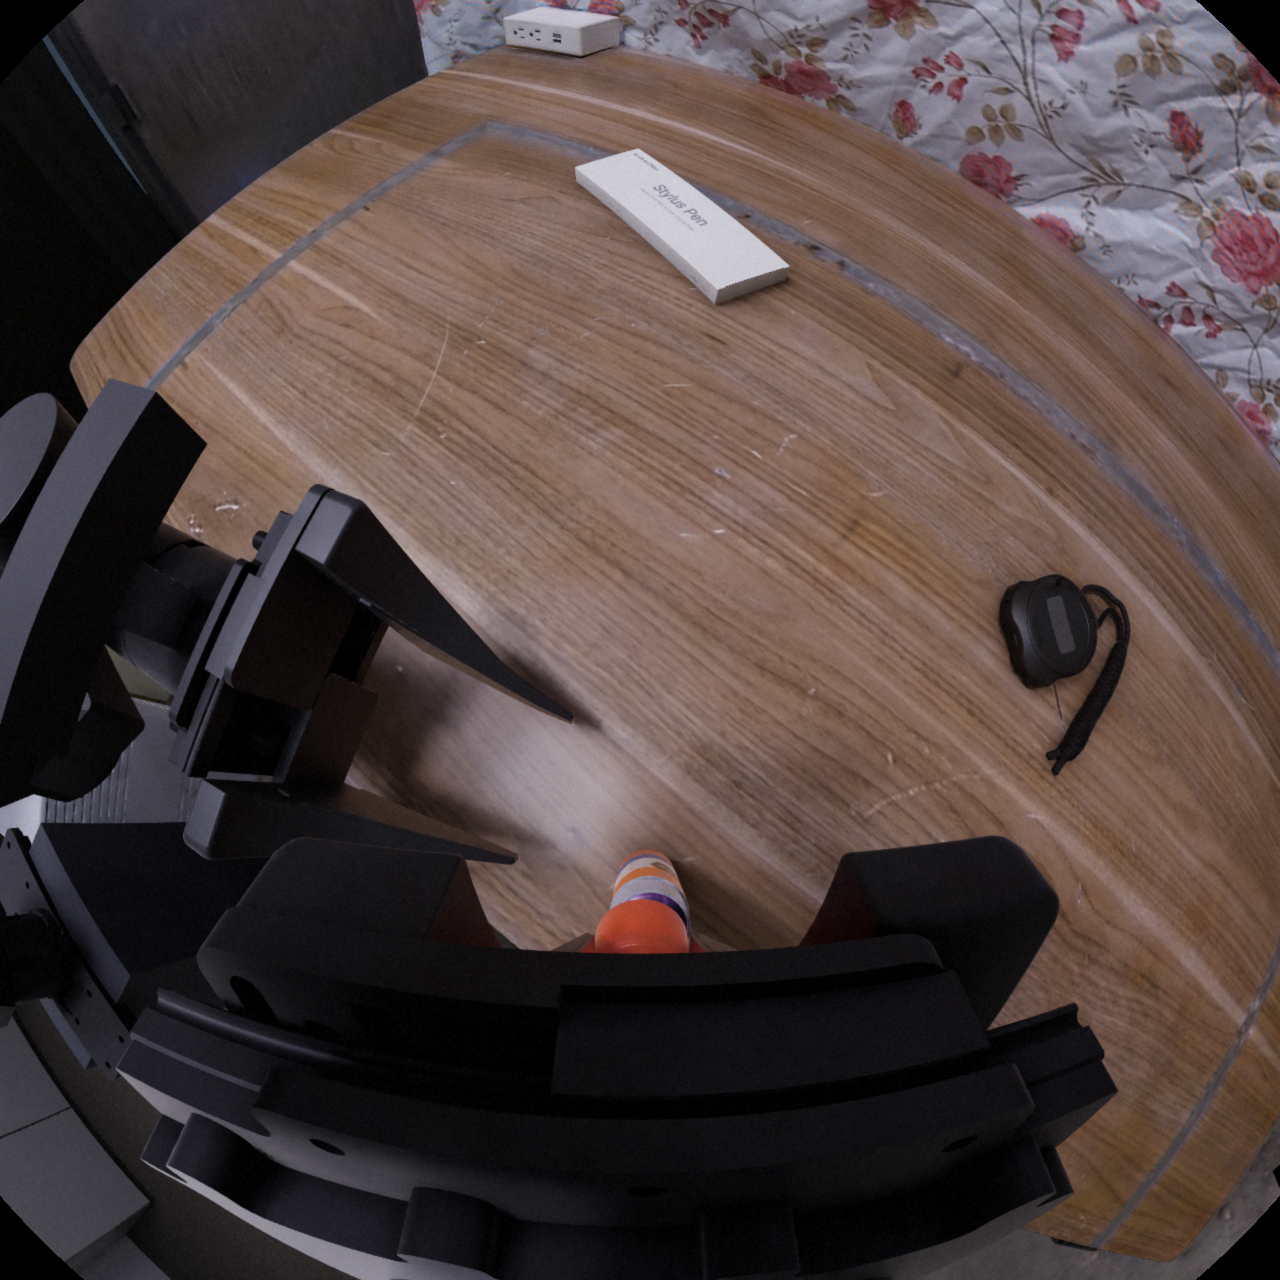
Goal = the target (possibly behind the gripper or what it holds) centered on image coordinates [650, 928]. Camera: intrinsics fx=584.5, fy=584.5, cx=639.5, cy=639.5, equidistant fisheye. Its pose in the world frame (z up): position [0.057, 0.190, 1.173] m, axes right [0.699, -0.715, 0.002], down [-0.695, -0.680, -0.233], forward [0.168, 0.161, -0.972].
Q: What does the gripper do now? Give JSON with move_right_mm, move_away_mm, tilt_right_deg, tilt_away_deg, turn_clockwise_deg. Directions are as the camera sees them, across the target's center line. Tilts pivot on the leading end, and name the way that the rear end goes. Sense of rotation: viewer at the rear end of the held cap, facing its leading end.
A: {"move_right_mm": 2.9, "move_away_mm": -2.0, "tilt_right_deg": 0, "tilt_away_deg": -13, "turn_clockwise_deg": 0}

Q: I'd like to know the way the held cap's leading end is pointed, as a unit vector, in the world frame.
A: [0.16, 0.16, -0.97]

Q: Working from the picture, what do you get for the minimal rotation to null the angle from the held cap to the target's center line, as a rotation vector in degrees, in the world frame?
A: [-9, 9, 0]

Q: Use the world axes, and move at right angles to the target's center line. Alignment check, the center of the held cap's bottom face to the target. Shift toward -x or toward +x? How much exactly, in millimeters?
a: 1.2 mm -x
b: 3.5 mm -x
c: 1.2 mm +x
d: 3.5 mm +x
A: d

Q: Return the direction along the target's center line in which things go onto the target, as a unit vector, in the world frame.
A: [0.00, 0.00, -1.00]

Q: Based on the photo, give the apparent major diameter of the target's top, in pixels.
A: 81

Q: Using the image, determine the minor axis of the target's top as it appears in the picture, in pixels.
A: 75

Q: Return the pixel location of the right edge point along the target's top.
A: (691, 925)

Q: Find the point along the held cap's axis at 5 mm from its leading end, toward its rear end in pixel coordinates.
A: (641, 946)

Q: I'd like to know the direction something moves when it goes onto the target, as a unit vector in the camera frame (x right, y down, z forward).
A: [0.00, 0.23, 0.97]

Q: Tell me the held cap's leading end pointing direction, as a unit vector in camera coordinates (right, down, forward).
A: [-0.01, 0.00, 1.00]

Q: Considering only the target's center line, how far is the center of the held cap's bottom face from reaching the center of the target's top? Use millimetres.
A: Hard to tell from nearly end-on: about 0 to 17 mm. A side view would help.

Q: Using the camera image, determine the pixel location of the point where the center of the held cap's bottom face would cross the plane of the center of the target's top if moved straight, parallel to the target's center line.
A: (641, 934)
